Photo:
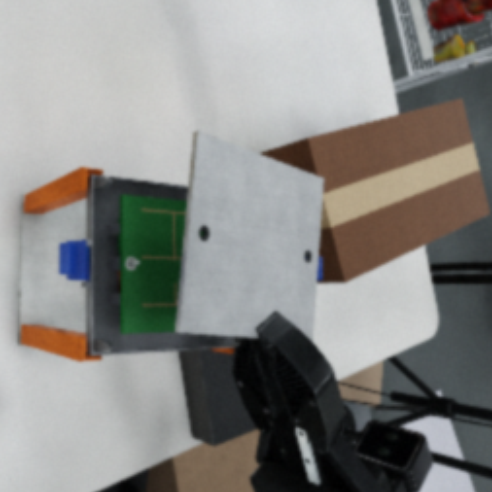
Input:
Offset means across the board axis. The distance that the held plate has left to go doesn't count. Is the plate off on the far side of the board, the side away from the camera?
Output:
Yes
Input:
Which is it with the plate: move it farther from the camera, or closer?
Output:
Move it closer to the camera, 17.6 mm.
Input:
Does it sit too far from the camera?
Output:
Yes.
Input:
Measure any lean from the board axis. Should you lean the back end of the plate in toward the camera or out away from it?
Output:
toward
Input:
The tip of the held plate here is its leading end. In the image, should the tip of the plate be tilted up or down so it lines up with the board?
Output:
down
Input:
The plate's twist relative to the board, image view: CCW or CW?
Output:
CW
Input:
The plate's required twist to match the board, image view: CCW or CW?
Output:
CCW
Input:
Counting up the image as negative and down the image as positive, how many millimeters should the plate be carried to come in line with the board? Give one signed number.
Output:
+10.5 mm
